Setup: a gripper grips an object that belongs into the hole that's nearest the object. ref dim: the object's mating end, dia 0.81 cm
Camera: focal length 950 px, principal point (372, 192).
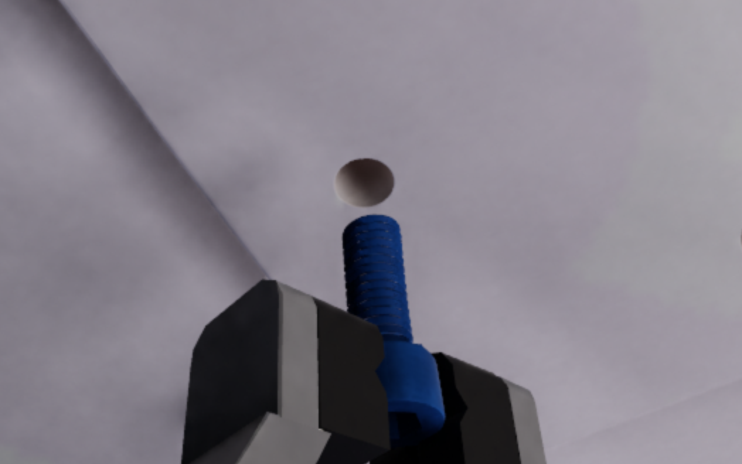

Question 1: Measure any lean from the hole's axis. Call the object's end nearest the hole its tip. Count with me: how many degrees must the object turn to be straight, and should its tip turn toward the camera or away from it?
15.9 degrees, away from the camera.
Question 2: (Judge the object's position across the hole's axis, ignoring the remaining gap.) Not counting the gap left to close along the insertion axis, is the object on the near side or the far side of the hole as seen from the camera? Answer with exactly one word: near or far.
near
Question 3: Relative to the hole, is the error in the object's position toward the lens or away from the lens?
Toward the lens
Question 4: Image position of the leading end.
(371, 232)
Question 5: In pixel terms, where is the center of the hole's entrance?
(364, 183)
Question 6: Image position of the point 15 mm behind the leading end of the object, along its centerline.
(380, 329)
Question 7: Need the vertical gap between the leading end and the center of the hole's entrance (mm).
21.2
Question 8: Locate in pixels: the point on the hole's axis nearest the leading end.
(373, 270)
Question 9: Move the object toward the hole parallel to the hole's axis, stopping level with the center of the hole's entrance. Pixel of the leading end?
(362, 147)
